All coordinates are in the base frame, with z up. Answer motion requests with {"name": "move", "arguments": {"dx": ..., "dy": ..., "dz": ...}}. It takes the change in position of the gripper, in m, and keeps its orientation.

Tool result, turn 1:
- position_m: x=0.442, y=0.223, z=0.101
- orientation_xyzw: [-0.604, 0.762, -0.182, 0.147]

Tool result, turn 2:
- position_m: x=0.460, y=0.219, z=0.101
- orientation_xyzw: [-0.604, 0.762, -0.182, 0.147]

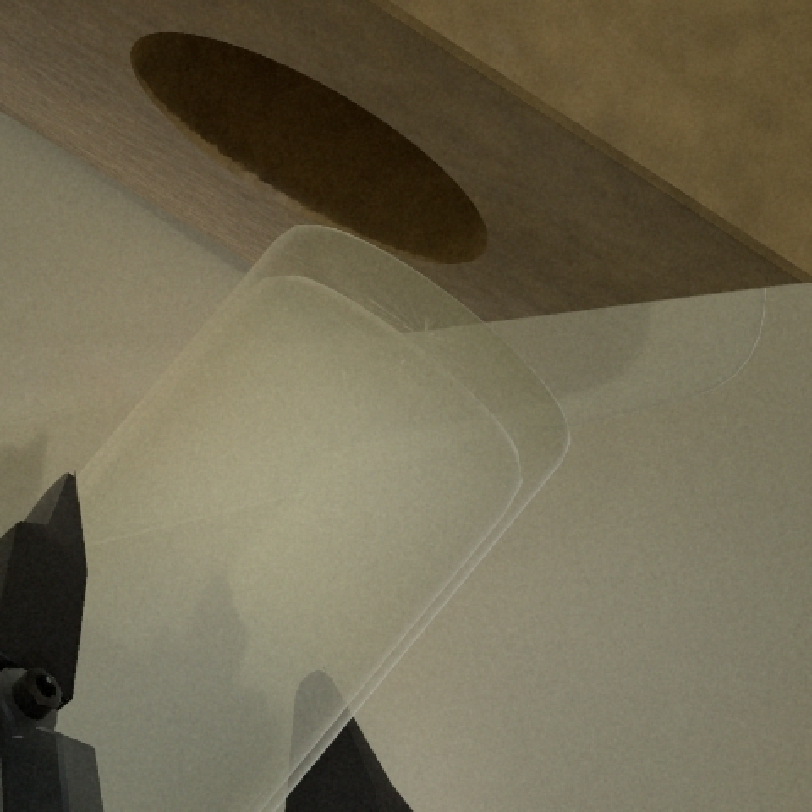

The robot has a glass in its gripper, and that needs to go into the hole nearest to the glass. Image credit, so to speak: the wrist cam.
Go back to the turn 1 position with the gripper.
{"name": "move", "arguments": {"dx": -0.018, "dy": 0.004, "dz": 0.000}}
